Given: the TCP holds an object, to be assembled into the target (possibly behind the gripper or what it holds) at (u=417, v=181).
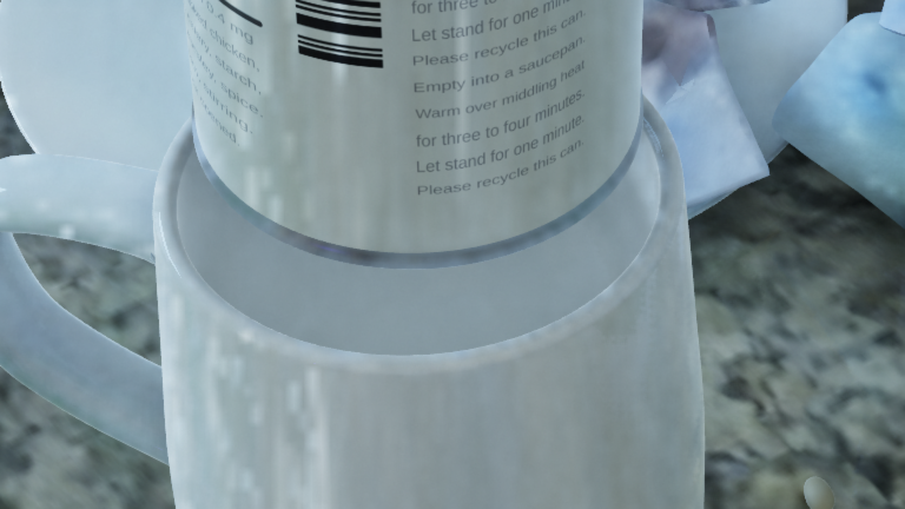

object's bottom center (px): (417, 114)
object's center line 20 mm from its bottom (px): (414, 21)
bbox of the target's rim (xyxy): [174, 29, 663, 353]
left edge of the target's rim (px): (170, 199)
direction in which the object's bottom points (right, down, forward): [0.02, 0.72, 0.69]
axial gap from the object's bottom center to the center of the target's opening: 8.3 mm
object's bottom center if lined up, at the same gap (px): (414, 143)
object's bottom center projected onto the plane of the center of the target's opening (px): (420, 152)
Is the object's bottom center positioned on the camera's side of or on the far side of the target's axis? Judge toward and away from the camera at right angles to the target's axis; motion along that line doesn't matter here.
far side
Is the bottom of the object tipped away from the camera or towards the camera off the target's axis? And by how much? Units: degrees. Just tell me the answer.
away, 1°
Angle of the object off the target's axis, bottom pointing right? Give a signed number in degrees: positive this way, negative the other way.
-2
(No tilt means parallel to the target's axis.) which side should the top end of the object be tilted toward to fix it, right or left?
left
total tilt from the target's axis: 2°
